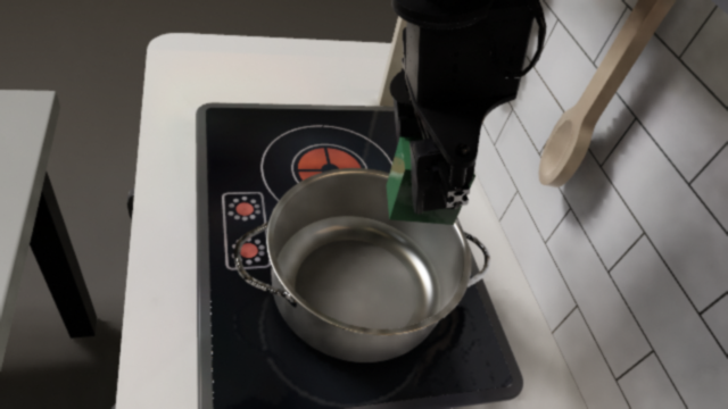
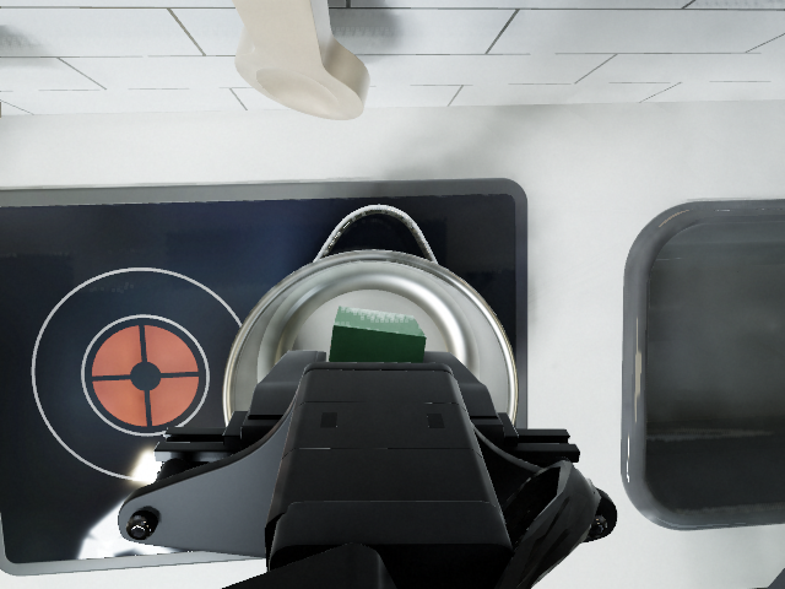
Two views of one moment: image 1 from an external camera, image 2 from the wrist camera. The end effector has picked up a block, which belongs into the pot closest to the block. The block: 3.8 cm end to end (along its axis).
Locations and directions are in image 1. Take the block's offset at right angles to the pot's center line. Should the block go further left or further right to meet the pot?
left
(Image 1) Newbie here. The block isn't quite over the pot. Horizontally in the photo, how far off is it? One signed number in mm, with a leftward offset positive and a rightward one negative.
-18.8 mm
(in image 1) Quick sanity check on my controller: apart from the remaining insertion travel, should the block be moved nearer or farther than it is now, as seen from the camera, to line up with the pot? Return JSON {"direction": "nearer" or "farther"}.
{"direction": "nearer"}
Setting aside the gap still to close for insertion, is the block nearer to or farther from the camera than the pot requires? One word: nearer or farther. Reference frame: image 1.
farther
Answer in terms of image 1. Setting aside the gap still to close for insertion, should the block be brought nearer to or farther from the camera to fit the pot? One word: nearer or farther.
nearer
